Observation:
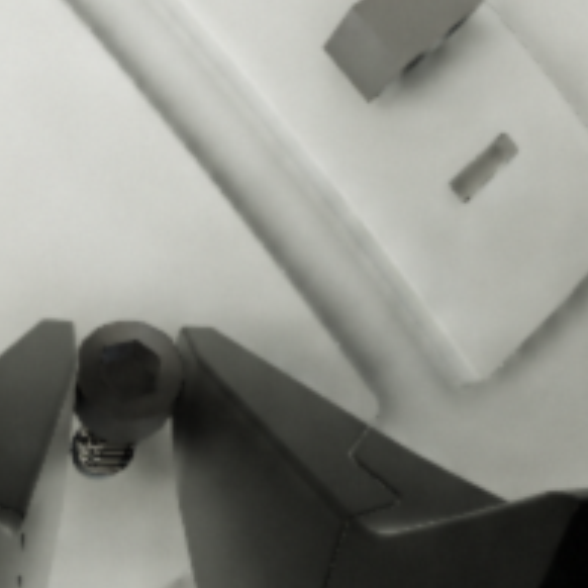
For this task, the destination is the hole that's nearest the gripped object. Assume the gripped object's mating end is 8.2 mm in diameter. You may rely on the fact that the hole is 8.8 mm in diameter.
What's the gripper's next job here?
Swing the gripped object's rear end 21 degrees toward the bottom of the picture, pivoting on its leading end. Then slide it straight in.
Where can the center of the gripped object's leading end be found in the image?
[105, 447]
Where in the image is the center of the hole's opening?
[101, 449]
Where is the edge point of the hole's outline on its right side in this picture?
[131, 448]
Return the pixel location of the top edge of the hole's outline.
[100, 419]
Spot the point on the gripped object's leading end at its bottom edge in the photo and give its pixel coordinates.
[106, 475]
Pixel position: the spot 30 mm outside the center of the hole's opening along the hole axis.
[119, 458]
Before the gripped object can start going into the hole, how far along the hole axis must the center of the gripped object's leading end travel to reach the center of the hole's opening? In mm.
Unclear when looking along the axis: roughly 0 to 12 mm. A side view would settle it.
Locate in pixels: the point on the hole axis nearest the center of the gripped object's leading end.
[104, 451]
